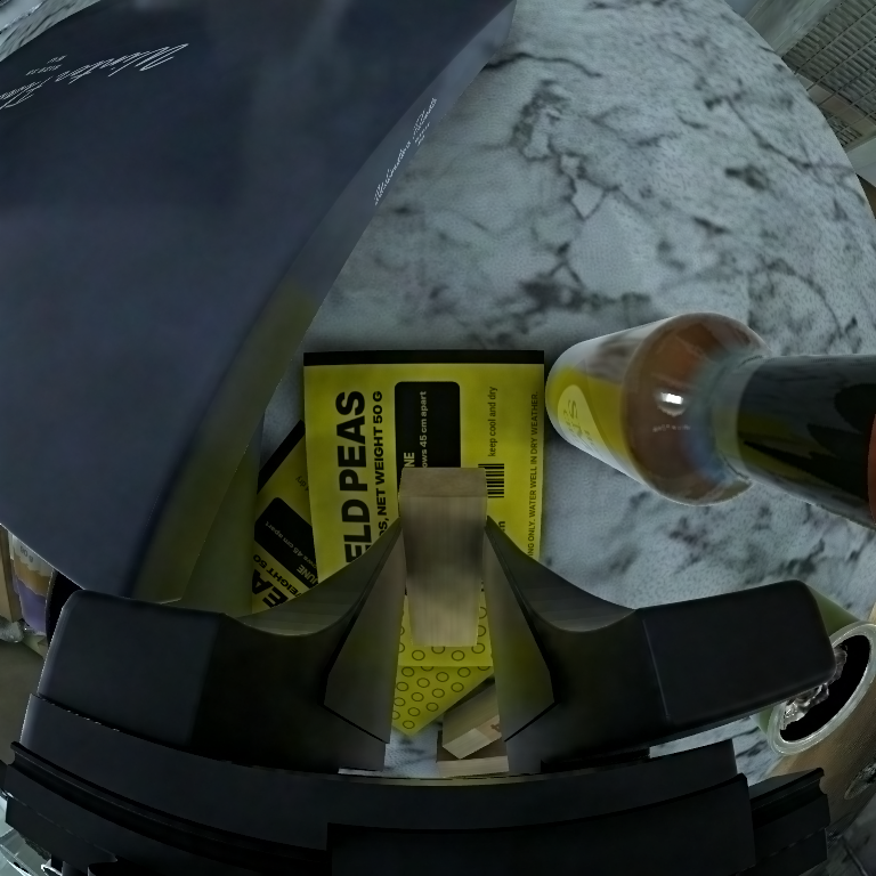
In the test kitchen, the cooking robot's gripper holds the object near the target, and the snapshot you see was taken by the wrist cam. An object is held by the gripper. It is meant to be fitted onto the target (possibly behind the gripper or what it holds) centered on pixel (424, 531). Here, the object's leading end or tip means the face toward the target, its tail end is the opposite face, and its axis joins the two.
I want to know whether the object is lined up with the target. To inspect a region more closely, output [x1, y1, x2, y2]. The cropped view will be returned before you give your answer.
[130, 140, 670, 680]
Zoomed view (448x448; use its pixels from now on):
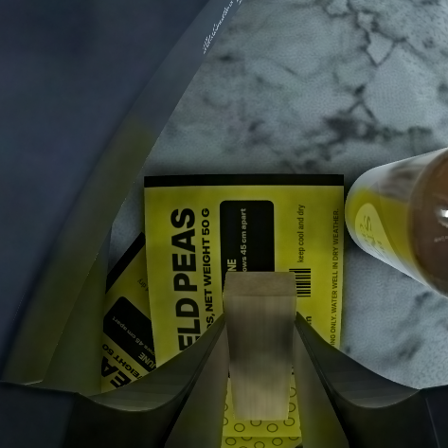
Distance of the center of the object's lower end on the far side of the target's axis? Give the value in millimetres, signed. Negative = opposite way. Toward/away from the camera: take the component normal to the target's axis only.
-6.5
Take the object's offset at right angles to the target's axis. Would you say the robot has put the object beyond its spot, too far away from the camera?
No
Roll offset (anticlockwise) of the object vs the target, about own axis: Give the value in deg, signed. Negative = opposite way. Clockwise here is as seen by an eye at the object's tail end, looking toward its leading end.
-1
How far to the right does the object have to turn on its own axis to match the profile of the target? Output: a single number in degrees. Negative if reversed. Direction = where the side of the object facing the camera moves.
-1
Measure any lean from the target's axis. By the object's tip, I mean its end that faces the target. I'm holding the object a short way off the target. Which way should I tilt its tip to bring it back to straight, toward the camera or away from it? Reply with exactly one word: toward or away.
away
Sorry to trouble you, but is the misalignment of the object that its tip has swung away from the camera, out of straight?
No
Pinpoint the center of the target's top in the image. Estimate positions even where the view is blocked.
x=244, y=325
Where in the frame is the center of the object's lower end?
x=260, y=343
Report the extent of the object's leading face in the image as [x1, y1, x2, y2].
[226, 270, 294, 396]
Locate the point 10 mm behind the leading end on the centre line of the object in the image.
x=260, y=361
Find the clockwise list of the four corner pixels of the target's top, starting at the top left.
x=143, y=187, x=343, y=182, x=333, y=435, x=164, y=433
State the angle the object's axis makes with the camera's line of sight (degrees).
45 degrees
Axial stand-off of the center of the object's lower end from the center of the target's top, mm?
39.1 mm
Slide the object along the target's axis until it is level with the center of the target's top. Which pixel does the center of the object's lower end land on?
x=262, y=315
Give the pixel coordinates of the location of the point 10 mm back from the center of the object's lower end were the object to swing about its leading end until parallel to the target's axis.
x=260, y=353
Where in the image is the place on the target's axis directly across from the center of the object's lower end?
x=238, y=355
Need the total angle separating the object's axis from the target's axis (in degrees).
22 degrees
